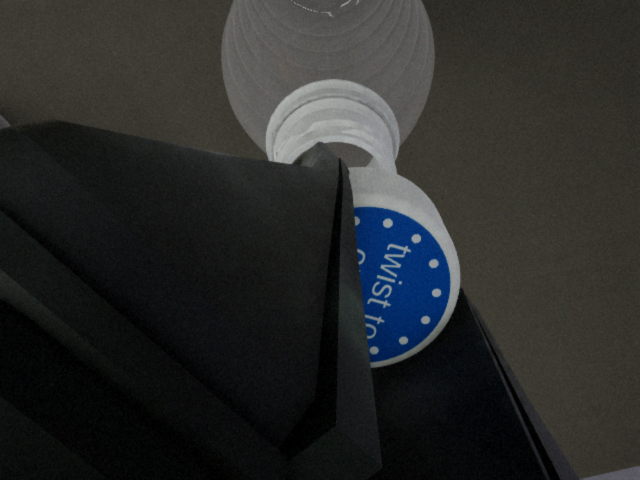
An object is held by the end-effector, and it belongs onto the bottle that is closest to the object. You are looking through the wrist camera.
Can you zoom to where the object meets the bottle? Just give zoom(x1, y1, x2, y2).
zoom(180, 40, 560, 420)
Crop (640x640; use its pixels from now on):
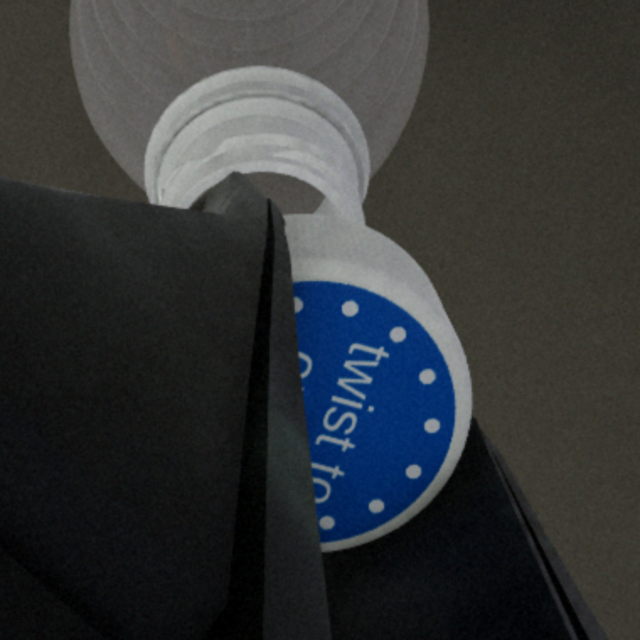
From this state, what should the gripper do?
Tilt the object's rear end 16° to the far side, pivoting on its leading end. Move the object 3 mm left and 4 mm to the far side. Then push it straight on.
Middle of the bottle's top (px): (261, 249)
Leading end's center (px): (302, 355)
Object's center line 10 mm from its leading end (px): (307, 393)
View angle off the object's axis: 22°
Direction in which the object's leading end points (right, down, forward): [0.00, -0.35, 0.94]
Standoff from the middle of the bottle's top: 29 mm
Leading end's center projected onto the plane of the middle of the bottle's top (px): (285, 217)
